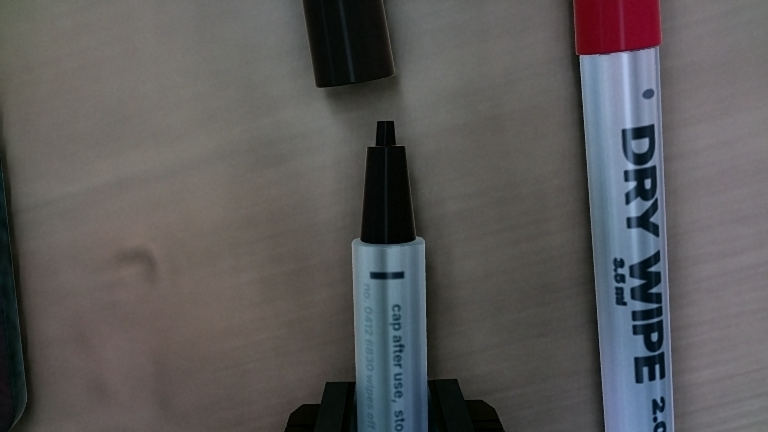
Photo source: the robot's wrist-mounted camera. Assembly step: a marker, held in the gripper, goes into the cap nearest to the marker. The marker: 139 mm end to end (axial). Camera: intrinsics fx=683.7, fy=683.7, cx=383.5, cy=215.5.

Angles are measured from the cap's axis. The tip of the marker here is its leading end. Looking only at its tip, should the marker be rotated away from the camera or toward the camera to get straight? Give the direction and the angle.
Toward the camera, 7°

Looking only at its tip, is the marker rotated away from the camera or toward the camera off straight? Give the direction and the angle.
Away from the camera, 7°
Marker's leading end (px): (385, 120)
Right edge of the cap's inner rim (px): (390, 75)
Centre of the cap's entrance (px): (355, 81)

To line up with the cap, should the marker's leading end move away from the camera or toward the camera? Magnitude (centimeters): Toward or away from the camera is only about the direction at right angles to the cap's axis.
Unclear from this view: probably between 0.80 cm toward and 0.70 cm away. I'd look again from closer, or from another side.

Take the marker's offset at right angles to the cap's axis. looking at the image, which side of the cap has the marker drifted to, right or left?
right
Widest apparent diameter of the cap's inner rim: 69 px
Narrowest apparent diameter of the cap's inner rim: 4 px
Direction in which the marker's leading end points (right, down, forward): [-0.02, -0.99, -0.13]
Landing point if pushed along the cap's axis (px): (378, 78)
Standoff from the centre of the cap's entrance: 0.88 cm
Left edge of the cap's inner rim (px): (321, 86)
